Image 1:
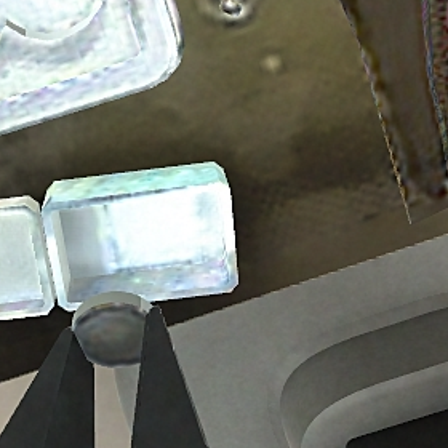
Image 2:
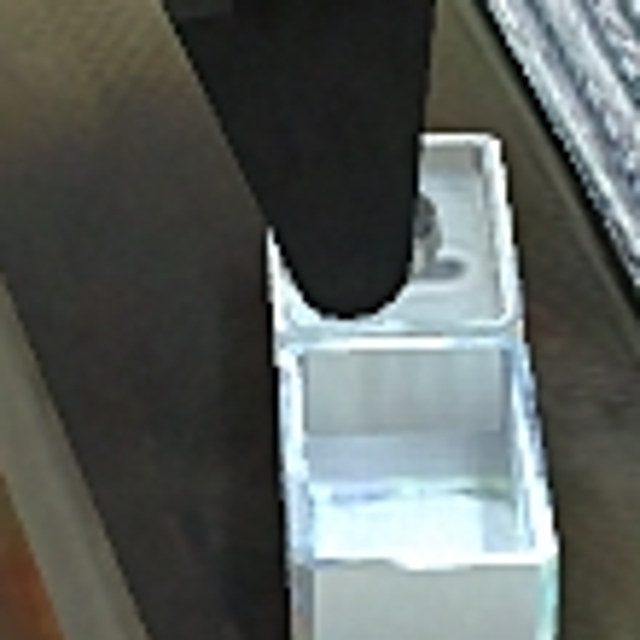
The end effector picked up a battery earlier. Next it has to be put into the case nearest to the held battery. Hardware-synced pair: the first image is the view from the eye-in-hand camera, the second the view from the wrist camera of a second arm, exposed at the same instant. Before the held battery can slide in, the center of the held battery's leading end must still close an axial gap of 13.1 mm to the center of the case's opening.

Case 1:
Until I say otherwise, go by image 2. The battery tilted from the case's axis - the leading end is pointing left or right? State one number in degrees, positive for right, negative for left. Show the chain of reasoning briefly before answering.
Leading end at (363, 261)
10 mm back along its center line: (334, 140)
If it were straight, that would be at (363, 139)
The difference has a component of 28.9 px left
At about 14.54 px/mm, that's 28.9 / 14.54 = 2.0 mm
Its back end leans asin(2.0 / 10) = 12° that way, so its leading end points right
Answer: +12
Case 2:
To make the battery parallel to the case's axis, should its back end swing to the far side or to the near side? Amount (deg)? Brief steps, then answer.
If it were straight, the battery would be seen about 56° from end-on
It's seen about 58° from end-on
Its back end leans 58 - 56 = 2° to the far side, so its leading end points to the near side
Answer: 2° to the near side
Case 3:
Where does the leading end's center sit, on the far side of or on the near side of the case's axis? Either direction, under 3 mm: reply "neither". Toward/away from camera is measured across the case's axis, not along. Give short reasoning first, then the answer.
Image 2: leading end at (363, 261), case at (413, 448)
Image 1: leading end at (116, 320), case at (141, 248)
Let g be the gap along the axis, d the offset away from image 2's camera, and s the offset to the right in image 2
s ≈ -3.5 mm
In image 2 it looks 12.8 mm out along the axis: 0.81 g + 0.58 d = 12.8
In image 1 it looks -3.6 mm across the axis (right is positive): -1.0 d - 0.04 s = -3.6
Solving: g = 13.1 mm, d = 3.7 mm
Answer: far side
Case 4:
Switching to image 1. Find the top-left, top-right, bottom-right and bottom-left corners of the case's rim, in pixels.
(49, 210), (221, 189), (230, 284), (66, 304)
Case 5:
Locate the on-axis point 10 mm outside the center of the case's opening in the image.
(142, 282)
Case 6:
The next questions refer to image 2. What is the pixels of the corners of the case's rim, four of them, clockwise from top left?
(296, 350), (509, 344), (538, 551), (311, 558)
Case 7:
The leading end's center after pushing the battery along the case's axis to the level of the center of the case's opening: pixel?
(363, 417)
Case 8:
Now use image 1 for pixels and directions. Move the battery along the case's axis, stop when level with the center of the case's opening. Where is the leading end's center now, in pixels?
(118, 271)
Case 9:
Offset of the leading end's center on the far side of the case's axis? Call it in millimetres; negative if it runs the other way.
+3.8
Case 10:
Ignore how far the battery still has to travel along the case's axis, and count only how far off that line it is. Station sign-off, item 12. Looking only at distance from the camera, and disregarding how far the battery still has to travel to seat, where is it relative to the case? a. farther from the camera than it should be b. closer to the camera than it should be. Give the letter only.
a
